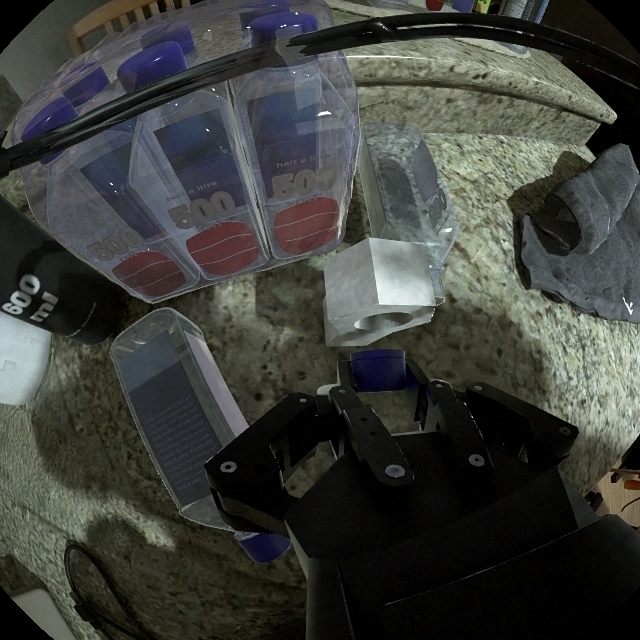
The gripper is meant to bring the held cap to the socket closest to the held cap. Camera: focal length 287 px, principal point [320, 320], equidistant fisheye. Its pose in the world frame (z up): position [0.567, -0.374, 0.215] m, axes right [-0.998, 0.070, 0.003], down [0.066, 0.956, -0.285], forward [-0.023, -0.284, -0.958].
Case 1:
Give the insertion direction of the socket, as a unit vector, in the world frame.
[0.00, -1.00, 0.00]
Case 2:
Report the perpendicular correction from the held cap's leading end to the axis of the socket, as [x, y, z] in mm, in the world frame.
[-3.6, 0.0, 11.2]
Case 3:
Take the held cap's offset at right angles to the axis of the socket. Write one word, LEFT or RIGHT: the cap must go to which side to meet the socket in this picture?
RIGHT
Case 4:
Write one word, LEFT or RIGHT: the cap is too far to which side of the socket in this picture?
LEFT
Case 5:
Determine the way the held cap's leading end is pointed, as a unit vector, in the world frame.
[-0.05, -1.00, 0.02]
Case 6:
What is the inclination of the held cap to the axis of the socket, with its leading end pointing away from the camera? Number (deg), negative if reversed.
-1
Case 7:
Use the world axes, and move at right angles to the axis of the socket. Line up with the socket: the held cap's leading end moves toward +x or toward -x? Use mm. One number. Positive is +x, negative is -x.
-3.6
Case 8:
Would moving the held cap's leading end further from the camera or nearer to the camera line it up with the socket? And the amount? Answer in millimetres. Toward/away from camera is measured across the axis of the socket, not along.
Nearer, 10.0 mm
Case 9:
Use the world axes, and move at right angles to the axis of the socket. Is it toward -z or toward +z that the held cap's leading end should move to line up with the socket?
+z
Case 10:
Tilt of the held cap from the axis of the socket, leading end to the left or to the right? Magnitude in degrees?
Right, 3°
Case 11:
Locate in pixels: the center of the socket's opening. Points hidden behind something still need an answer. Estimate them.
[384, 321]
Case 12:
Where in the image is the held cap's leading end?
[377, 353]
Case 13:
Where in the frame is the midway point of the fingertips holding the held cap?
[375, 372]
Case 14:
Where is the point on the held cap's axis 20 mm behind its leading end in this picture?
[378, 388]
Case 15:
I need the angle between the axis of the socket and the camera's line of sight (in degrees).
75°
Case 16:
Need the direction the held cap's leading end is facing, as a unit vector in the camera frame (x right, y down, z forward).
[-0.02, -0.96, 0.26]
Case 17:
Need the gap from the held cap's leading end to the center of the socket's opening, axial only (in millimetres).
15.7 mm
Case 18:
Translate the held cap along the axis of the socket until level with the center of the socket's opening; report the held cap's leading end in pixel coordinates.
[374, 327]
